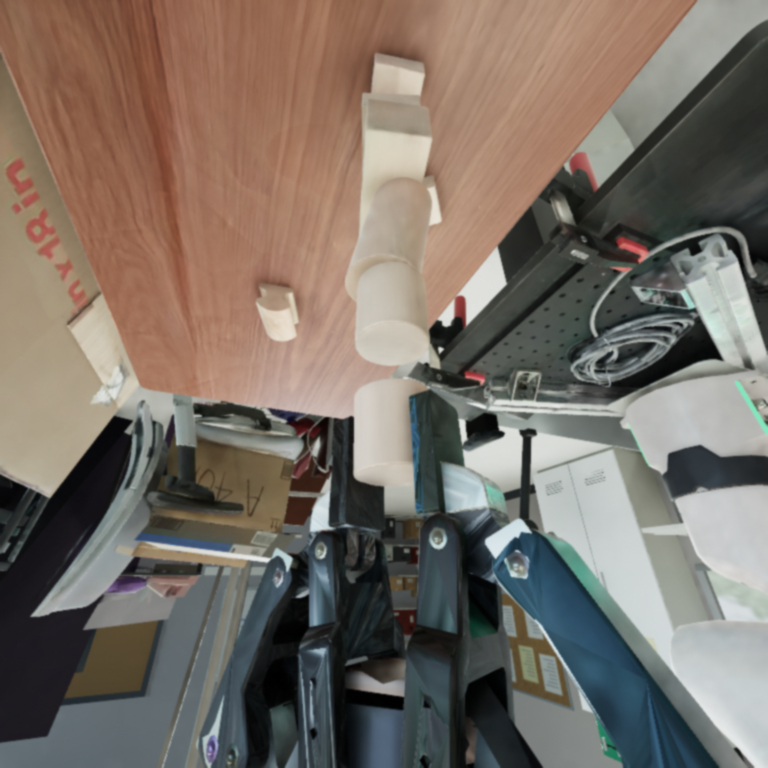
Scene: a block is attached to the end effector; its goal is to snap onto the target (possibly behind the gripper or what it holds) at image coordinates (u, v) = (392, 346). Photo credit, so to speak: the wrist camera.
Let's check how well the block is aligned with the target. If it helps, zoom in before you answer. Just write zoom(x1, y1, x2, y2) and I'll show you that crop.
zoom(270, 280, 520, 530)
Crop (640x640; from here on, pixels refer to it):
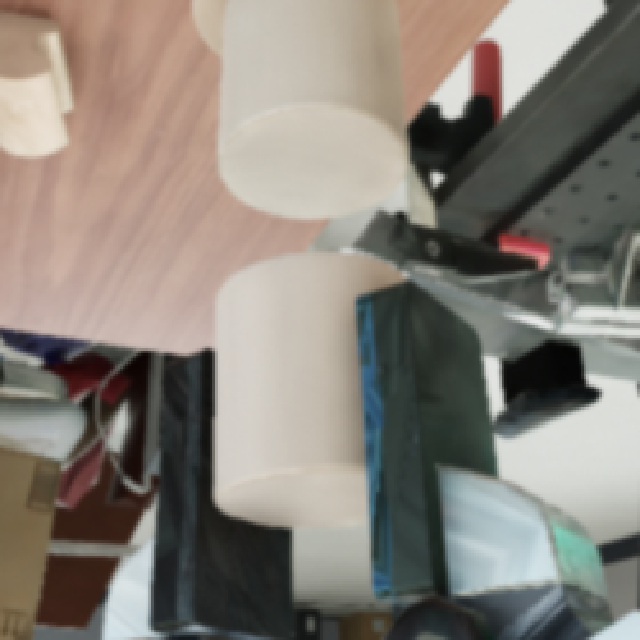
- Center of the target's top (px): (314, 169)
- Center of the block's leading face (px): (314, 299)
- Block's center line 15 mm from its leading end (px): (319, 396)
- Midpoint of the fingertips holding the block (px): (319, 342)
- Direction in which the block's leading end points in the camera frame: [-0.03, -0.87, 0.49]
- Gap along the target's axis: 18.0 mm
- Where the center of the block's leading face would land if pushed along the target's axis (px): (312, 196)
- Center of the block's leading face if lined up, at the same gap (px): (316, 276)

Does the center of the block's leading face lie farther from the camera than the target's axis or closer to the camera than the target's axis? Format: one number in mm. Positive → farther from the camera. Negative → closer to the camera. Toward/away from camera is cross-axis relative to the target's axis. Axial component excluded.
7.0

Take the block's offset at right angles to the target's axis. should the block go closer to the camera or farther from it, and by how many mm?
closer to the camera, 7.0 mm
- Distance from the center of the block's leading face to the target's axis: 7.0 mm
